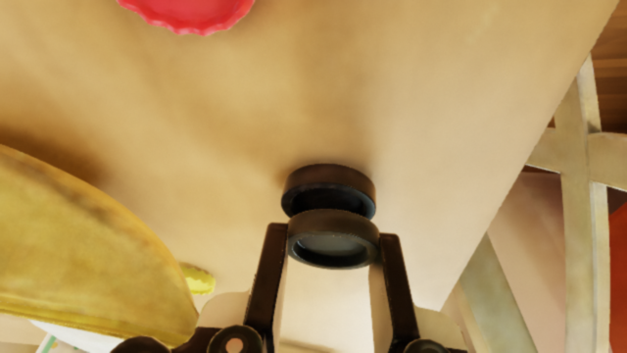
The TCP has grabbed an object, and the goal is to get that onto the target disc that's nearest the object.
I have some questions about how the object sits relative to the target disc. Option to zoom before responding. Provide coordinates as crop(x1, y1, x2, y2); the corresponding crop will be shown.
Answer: crop(280, 110, 480, 310)
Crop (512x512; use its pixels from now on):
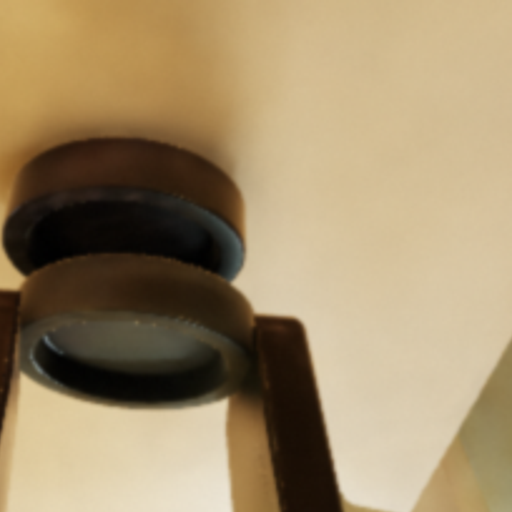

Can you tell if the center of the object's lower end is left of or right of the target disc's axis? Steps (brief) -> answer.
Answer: Leading end at [133, 312], target disc at [121, 255]
Gap along the axis ≈ 4.8 mm
Pushed straight on, it lands at [136, 280]
Its miss has a component of 16.4 px right
Scale that way ≈ 7.62 px/mm
Offset = 16.4 / 7.62 = 2.2 mm
Final answer: Right

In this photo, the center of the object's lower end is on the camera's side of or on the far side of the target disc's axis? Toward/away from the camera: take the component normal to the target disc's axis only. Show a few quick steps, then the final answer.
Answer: Leading end at [133, 312], target disc at [121, 255]
Gap along the axis ≈ 4.8 mm
Pushed straight on, it lands at [136, 280]
Its miss has a component of 24.2 px away from the camera
Scale that way ≈ 3.78 px/mm
Offset = 24.2 / 3.78 = 6.4 mm
Final answer: Far side

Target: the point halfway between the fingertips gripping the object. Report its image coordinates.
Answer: [128, 352]

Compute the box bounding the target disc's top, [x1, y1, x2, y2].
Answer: [0, 184, 245, 311]

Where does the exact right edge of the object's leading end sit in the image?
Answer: [254, 324]

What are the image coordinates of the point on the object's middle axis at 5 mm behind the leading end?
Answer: [131, 347]

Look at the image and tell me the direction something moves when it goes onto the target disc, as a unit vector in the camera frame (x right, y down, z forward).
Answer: [0.09, -0.81, 0.58]

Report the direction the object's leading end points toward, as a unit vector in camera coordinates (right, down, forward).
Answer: [0.11, -0.82, 0.57]
